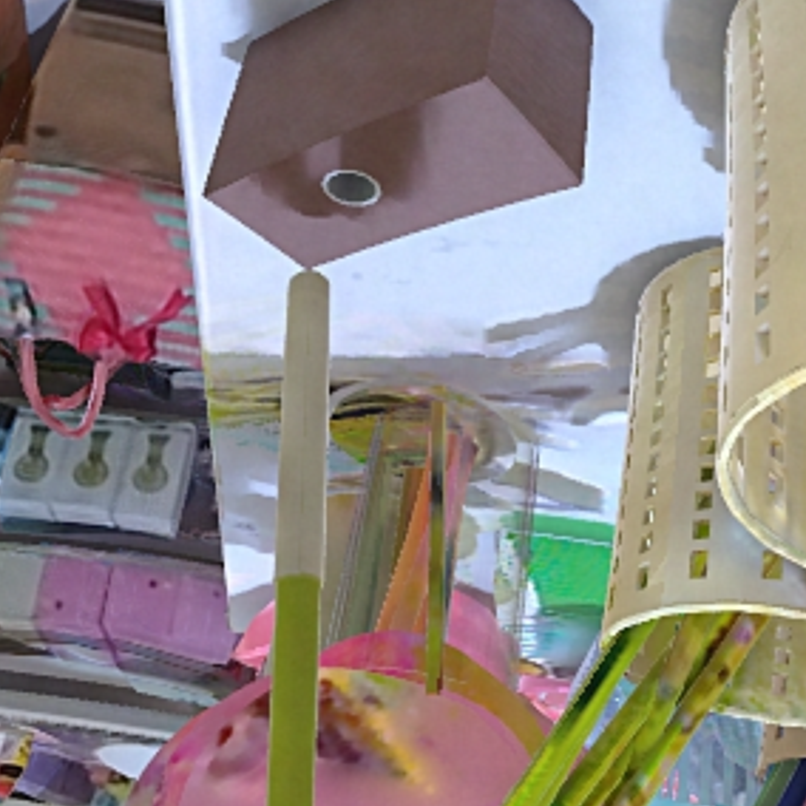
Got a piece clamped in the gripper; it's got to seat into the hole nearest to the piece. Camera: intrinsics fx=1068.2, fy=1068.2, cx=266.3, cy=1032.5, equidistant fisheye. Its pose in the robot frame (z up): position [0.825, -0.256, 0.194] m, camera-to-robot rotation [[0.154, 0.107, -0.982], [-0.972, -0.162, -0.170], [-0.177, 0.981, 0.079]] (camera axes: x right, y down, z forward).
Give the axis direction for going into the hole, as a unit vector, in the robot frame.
[0.00, 0.00, -1.00]
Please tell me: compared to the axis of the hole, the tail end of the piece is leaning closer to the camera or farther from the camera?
closer
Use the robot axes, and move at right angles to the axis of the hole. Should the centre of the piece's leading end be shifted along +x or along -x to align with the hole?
+x
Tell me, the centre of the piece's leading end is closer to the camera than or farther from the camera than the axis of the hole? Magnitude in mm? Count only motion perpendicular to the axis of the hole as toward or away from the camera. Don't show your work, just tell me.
farther, 6 mm
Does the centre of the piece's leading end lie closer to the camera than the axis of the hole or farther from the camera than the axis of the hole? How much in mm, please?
farther, 6 mm
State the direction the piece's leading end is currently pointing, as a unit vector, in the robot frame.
[-0.10, 0.12, -0.99]
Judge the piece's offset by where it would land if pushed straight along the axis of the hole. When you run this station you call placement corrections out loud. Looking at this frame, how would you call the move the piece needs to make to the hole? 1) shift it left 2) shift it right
2
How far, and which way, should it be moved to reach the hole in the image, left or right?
4 mm right
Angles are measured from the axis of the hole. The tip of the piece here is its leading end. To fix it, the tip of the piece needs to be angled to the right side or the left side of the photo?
It needs to be angled to the right side.
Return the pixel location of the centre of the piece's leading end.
(309, 278)
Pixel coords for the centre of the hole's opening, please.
(351, 188)
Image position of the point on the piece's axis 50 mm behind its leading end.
(301, 511)
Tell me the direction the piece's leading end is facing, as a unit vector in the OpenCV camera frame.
[0.04, -1.00, 0.00]
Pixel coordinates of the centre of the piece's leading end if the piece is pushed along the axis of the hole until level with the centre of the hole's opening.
(326, 204)
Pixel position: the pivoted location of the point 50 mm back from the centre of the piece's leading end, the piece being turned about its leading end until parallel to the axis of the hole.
(258, 517)
